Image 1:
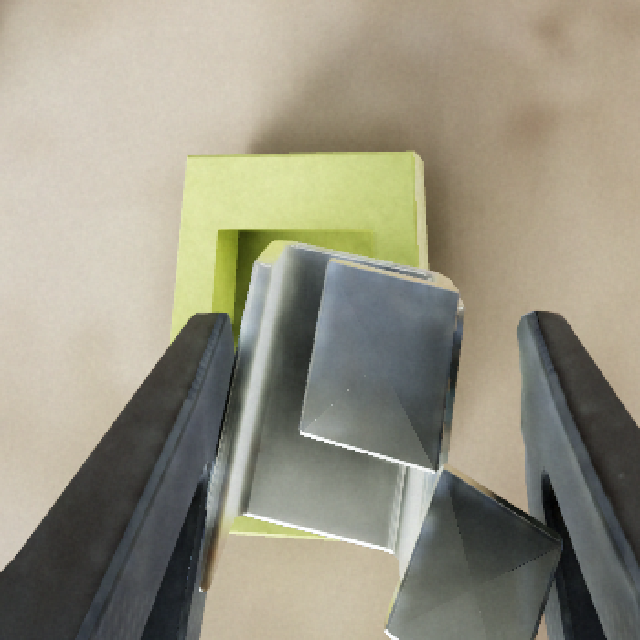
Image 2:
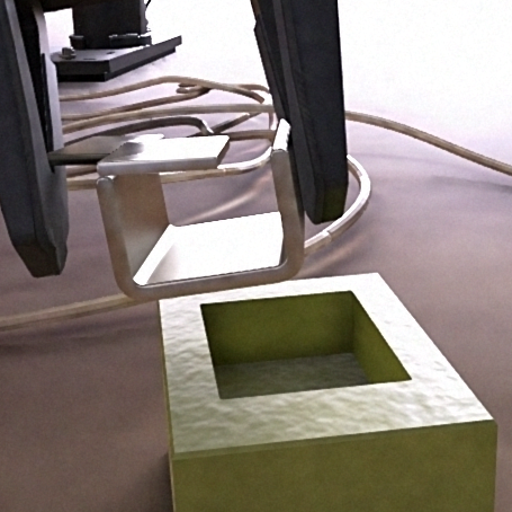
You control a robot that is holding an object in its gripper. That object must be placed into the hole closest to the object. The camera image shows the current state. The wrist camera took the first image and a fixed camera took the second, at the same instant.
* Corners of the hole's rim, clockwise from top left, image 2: [199, 303], [351, 289], [413, 380], [219, 400]
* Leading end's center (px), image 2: [224, 259]
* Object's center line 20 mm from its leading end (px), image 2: [200, 131]
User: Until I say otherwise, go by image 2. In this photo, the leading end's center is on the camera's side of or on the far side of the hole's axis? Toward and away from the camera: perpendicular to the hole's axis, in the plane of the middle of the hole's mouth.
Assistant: Far side
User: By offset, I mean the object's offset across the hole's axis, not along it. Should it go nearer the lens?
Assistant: Yes
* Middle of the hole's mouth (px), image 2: [294, 337]
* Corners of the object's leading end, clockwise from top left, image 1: [280, 237], [444, 272], [409, 548], [228, 502]
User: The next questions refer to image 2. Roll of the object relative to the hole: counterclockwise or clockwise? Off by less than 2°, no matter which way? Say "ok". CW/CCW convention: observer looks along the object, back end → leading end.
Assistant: Clockwise
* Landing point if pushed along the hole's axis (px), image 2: [228, 338]
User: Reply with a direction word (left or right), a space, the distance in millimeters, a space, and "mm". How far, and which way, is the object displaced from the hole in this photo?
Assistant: left 10.3 mm
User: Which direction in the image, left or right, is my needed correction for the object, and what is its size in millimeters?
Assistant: Right, 10.3 mm
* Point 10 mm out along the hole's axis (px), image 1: [275, 358]
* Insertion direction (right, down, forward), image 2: [0.05, 0.96, 0.27]
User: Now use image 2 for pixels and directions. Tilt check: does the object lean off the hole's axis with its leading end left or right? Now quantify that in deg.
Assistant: Right, 7°
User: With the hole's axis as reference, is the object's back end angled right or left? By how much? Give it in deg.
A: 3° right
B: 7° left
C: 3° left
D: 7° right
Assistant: B
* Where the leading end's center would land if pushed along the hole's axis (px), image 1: [354, 361]
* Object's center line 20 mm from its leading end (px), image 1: [332, 450]
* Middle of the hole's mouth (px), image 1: [291, 345]
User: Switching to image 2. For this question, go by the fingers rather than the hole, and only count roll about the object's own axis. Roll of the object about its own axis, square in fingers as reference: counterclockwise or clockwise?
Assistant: Clockwise
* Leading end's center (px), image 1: [340, 382]
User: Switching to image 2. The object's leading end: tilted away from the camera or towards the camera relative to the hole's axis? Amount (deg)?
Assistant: Towards, 5°
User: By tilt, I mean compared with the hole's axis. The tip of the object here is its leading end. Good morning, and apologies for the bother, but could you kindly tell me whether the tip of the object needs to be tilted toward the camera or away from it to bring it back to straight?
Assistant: Away
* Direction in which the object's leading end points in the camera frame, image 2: [0.18, 0.97, 0.18]
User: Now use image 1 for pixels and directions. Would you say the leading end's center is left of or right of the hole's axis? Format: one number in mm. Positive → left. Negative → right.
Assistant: -10.2
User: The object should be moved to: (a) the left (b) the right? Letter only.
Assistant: a
